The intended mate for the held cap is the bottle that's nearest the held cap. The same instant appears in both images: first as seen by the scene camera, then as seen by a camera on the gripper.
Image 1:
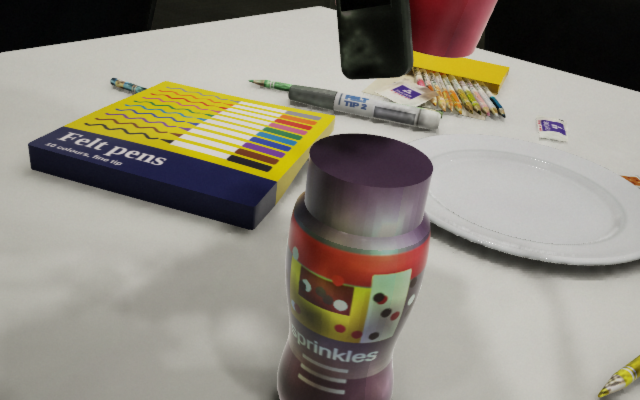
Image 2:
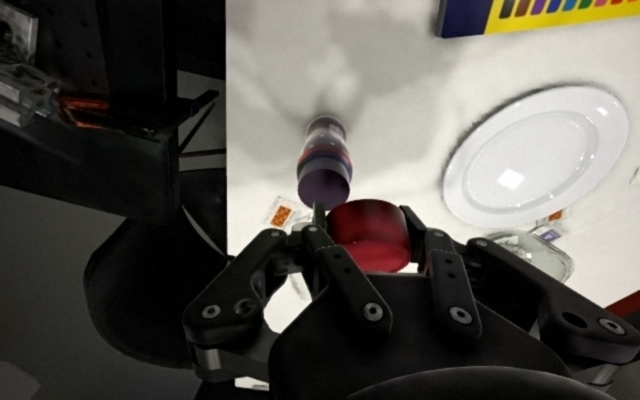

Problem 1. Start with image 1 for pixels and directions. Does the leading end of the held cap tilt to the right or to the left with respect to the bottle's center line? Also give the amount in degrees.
left, 11°
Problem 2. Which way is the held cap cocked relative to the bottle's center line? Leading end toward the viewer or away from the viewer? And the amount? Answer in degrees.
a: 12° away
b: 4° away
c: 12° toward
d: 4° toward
b
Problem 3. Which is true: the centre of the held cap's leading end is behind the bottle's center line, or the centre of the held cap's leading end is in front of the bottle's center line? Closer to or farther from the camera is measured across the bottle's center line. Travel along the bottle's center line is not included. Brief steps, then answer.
Image 1: leading end at (404, 23), bottle at (371, 157)
Image 2: leading end at (363, 223), bottle at (323, 191)
Let g be the gap along the axis, d the offset away from image 1's camera, and s the offset to the right in image 1
s ≈ 3.7 mm
In image 1 it looks 47.0 mm out along the axis: 0.92 g + 0.4 d = 47.0
In image 2 it looks 26.5 mm across the axis (right is positive): 0.96 d + 0.29 s = 26.5
Solving: g = 39.6 mm, d = 26.5 mm
Answer: behind
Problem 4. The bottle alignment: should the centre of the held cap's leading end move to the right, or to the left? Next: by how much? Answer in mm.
left, 3.7 mm
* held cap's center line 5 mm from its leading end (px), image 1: (409, 9)
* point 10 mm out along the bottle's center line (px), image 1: (376, 129)
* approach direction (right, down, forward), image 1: [-0.11, 0.88, 0.47]
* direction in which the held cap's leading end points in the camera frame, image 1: [-0.29, 0.79, 0.54]
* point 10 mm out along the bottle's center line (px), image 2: (323, 199)
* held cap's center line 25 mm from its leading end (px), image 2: (366, 258)
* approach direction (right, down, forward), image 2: [0.03, -0.62, 0.79]
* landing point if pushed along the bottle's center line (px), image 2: (357, 188)
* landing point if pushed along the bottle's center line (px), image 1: (386, 131)
